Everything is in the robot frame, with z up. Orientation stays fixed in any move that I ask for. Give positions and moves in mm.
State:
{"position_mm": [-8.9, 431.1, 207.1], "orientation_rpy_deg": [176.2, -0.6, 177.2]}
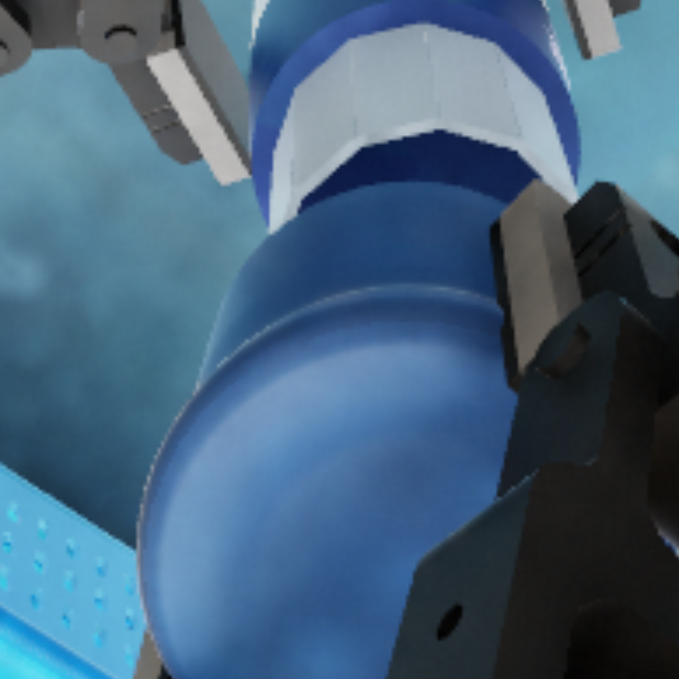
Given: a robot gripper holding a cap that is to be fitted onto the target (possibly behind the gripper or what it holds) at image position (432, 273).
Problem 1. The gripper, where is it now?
[-8.9, 431.1, 207.1]
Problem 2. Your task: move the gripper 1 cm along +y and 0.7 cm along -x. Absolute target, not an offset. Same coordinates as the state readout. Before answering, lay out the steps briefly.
Now at [-8.9, 431.1, 207.1]
Move by [-7.0, 10.0, 0.0]
x: -8.9 - 7.0 = -15.9
y: 431.1 + 10.0 = 441.1
z: 207.1 + 0.0 = 207.1
Answer: [-15.9, 441.1, 207.1]
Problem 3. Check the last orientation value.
[176.2, -0.6, 177.2]
